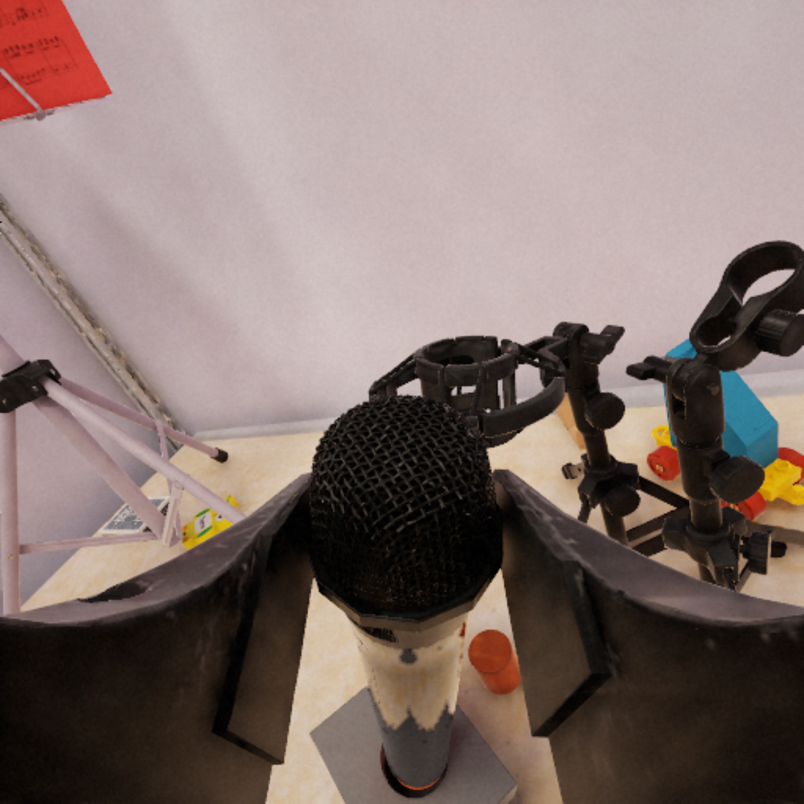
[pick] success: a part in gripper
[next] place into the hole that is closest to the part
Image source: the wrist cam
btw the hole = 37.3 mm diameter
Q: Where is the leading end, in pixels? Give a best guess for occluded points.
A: (417, 754)

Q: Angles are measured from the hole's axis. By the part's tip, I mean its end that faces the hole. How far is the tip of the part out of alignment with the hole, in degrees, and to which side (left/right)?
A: 4 degrees, left

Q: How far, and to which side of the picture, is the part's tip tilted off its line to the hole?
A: 4° to the left

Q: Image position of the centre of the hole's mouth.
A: (414, 754)

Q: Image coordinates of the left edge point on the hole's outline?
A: (380, 755)

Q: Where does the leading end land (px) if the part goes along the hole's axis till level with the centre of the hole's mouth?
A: (417, 754)

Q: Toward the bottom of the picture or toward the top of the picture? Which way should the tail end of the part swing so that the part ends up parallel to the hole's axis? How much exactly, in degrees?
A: down, 1°

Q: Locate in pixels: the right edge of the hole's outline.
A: (448, 753)

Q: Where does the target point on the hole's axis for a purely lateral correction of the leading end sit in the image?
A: (414, 754)

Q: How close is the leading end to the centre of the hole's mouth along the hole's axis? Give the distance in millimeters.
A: Hard to tell when looking along the axis: probably 0 to 21 mm. A look from the side would help.

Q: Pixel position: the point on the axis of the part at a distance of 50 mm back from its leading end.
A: (415, 724)

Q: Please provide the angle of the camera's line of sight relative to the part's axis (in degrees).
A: 13°
